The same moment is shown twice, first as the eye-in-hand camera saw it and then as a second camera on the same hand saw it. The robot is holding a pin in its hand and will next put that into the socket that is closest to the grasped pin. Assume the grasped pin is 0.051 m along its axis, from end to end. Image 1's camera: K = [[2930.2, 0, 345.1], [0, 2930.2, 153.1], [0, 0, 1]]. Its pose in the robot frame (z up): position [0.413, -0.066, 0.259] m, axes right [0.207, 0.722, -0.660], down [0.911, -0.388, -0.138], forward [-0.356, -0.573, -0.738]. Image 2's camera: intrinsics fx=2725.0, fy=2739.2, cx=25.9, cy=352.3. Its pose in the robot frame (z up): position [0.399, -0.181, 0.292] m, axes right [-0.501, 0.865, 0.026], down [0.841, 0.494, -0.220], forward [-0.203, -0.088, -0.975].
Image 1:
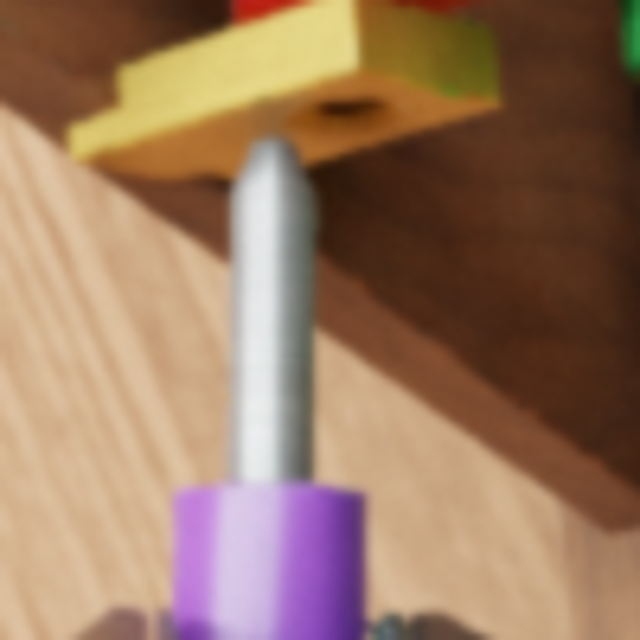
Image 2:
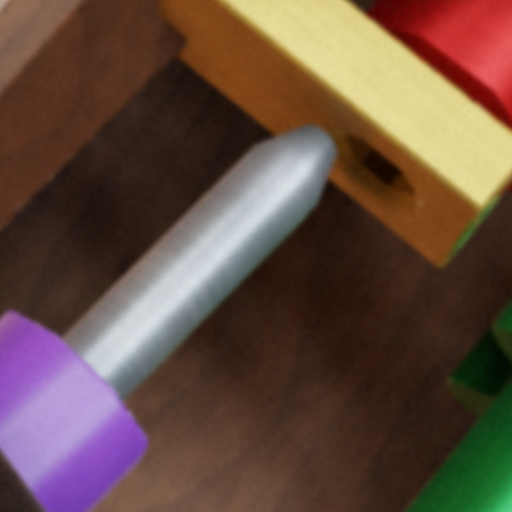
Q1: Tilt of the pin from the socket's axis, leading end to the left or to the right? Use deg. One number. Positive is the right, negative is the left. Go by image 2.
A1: 4
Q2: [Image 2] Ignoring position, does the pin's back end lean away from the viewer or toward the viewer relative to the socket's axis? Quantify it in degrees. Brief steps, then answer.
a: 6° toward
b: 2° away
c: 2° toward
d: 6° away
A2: If it were straight, the pin would be seen about 72° from end-on
It's seen about 70° from end-on
Its back end leans 72 - 70 = 2° toward the viewer, so its leading end points away from the viewer
=> c
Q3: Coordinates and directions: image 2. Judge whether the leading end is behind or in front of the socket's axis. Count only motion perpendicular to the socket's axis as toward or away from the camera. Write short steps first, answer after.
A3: Image 2: leading end at (323, 137), socket at (373, 171)
Image 1: leading end at (274, 140), socket at (345, 115)
Let g be the gap along the axis, d the offset away from image 2's camera, and s the offset to the right in image 2
s ≈ -4.2 mm
In image 2 it looks 0.4 mm out along the axis: 0.95 g + 0.31 d = 0.4
In image 1 it looks -5.2 mm across the axis (right is positive): 0.58 d + 0.81 s = -5.2
Solving: g = 1.4 mm, d = -3.1 mm
=> In front
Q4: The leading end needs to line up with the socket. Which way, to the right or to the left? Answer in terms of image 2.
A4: Right
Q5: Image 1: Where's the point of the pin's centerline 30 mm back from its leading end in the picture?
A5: (269, 568)
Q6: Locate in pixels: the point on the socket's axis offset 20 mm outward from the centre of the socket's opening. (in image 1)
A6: (369, 394)
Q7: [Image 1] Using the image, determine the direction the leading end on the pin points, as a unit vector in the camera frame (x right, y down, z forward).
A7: [0.00, -0.97, 0.24]
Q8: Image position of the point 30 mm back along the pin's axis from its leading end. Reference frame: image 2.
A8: (26, 435)
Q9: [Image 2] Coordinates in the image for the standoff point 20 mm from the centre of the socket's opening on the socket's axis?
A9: (196, 382)
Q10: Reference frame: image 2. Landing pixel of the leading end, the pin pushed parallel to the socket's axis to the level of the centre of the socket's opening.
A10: (335, 122)
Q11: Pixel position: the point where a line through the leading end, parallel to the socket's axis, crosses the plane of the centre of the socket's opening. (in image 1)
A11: (272, 121)
